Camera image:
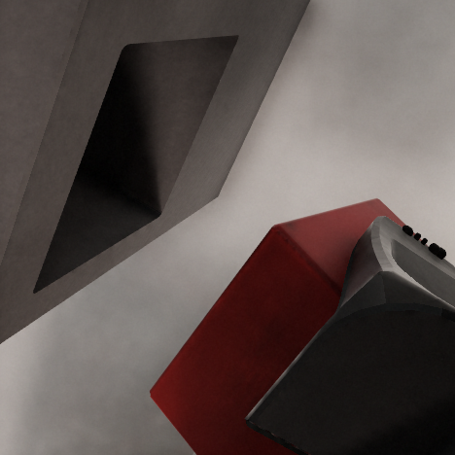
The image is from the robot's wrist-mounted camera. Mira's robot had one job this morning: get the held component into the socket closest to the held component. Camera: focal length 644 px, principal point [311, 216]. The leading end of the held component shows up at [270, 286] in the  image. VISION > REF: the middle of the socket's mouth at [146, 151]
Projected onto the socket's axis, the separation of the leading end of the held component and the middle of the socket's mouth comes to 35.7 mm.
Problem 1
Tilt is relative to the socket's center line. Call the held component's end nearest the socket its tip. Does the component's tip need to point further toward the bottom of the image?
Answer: Yes
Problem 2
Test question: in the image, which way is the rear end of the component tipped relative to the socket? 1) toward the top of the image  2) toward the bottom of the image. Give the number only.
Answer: 2
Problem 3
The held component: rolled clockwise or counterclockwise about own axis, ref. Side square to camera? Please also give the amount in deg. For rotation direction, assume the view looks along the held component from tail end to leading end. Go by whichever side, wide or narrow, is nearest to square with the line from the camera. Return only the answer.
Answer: 32 degrees counterclockwise
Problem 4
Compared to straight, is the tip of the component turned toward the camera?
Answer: No
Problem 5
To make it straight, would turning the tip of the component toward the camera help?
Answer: Yes
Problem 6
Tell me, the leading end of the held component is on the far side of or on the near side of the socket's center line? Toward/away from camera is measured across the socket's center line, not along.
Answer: far side
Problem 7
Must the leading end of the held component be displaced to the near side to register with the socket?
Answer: yes
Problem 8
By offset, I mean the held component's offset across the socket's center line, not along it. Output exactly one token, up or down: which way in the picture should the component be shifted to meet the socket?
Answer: up
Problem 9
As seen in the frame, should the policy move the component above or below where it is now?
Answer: Above
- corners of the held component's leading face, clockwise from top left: [272, 222], [377, 195], [269, 328], [144, 394]
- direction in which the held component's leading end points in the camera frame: [-0.69, -0.68, 0.27]
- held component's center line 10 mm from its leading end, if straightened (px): [308, 309]
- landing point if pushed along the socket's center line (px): [138, 207]
